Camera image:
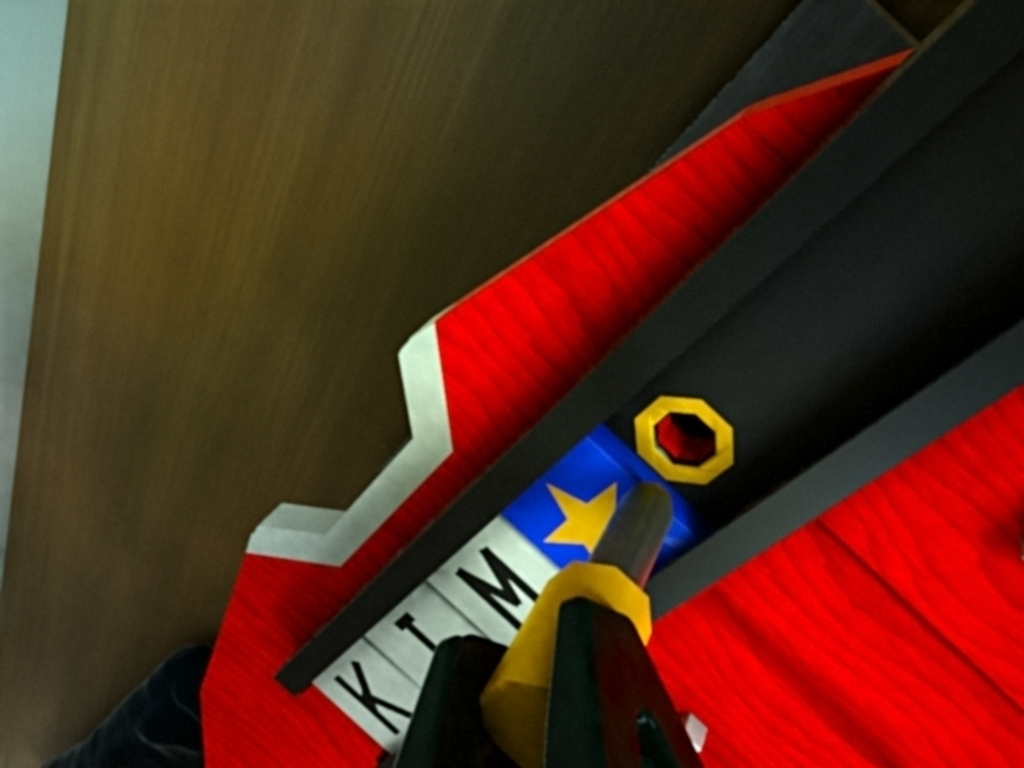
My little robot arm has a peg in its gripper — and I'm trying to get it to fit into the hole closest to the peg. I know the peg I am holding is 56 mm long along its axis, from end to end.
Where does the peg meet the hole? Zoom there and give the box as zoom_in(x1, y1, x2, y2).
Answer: zoom_in(500, 380, 770, 650)
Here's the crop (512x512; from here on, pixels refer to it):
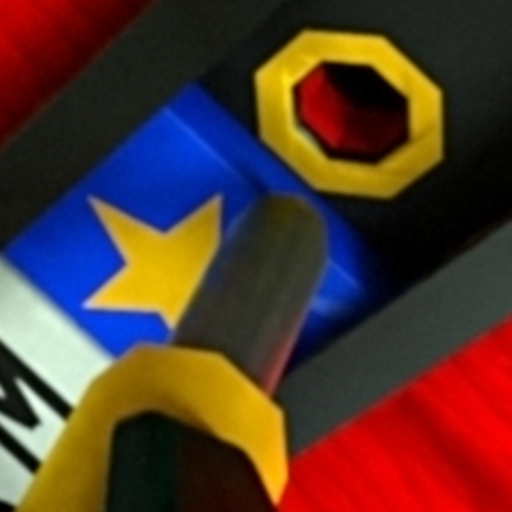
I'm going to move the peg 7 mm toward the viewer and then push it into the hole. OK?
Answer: Yes. It's already straight, so go ahead.
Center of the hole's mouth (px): (348, 115)
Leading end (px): (289, 224)
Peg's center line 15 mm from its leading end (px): (242, 317)
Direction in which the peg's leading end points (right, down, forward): [0.39, -0.44, 0.81]
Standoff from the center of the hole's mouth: 11 mm
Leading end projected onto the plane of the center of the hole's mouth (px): (320, 162)
